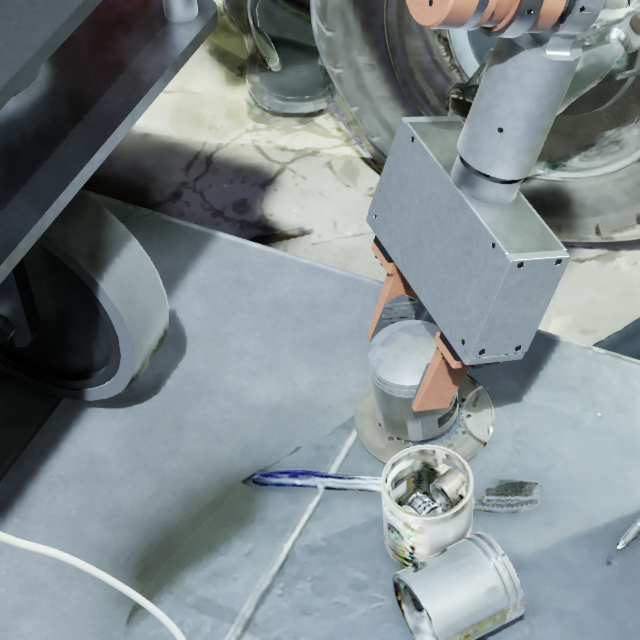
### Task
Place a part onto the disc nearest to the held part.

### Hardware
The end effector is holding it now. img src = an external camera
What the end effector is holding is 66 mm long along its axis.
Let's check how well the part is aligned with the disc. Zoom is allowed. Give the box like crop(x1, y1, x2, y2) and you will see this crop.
crop(310, 280, 600, 570)
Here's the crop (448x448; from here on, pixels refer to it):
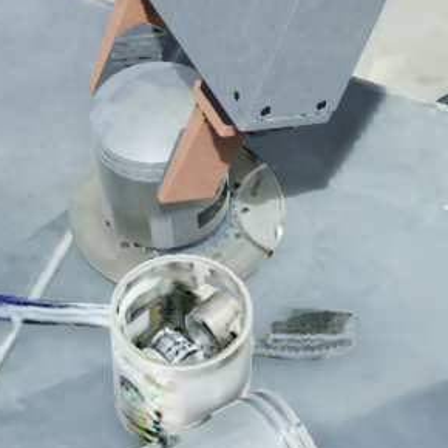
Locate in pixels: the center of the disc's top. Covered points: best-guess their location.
(176, 209)
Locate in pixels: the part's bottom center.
(165, 197)
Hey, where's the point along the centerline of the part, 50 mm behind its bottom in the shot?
(157, 126)
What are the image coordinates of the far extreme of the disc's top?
(174, 127)
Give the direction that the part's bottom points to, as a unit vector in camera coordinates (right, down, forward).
[0.12, 0.66, 0.74]
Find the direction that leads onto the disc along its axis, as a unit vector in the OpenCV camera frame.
[0.06, 0.67, 0.74]
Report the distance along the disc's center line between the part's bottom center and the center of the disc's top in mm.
6.2 mm
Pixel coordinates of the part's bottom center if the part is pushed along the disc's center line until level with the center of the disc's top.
(165, 206)
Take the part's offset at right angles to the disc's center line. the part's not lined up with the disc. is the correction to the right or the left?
to the right
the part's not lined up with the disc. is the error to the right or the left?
to the left
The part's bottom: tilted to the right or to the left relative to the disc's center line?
Right
